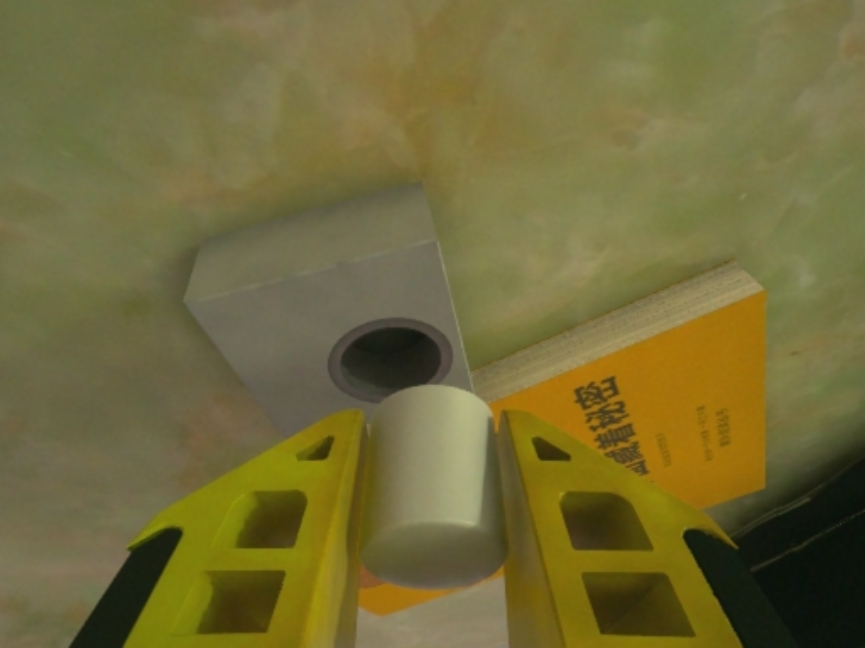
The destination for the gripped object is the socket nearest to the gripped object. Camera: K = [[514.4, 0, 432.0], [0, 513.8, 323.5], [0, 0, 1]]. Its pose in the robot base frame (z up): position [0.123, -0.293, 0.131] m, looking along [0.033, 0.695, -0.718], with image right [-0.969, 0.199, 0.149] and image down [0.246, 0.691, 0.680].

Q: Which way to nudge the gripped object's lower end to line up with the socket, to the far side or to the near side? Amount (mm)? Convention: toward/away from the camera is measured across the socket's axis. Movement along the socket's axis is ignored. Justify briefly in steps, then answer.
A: Leading end at [432, 426], socket at [391, 364]
Gap along the axis ≈ 29.6 mm
Pushed straight in, it lands at [413, 323]
Its miss has a component of 37.1 px to the near side
Scale that way ≈ 2.86 px/mm
Offset = 37.1 / 2.86 = 13.0 mm
Answer: Far side, 13.0 mm

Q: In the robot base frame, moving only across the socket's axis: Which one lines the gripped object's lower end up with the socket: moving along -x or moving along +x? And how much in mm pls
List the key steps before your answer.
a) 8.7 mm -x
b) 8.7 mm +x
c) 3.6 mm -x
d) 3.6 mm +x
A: Move right ≈ -6.9 mm, along [-0.99, 0.14, 0.00]
Move to the far side ≈ 13.0 mm, along [0.14, 0.99, 0.00]
x: -6.9 × -0.99 + 13.0 × 0.14 = 8.7 mm
Answer: b

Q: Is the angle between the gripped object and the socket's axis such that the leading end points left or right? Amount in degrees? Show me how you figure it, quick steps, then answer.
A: Leading end at [432, 426]
20 mm back along its center line: [432, 524]
If it were straight, that would be at [450, 525]
The difference has a component of 17.4 px left
At about 6.05 px/mm, that's 17.4 / 6.05 = 2.9 mm
Its tail end leans asin(2.9 / 20) = 8° that way, so its leading end points right
Answer: Right, 8 degrees

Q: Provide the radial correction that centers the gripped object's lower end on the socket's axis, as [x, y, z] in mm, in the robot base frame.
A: [8.6, 11.9, 0.0]

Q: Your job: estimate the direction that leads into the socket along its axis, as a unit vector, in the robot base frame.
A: [0.00, 0.00, -1.00]

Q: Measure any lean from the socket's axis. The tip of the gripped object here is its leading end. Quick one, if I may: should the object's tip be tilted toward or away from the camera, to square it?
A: Toward

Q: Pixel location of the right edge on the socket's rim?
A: [441, 356]

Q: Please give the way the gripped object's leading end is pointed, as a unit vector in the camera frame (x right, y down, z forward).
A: [0.00, -0.66, 0.75]

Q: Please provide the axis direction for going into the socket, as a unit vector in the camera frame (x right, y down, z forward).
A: [-0.15, -0.68, 0.72]
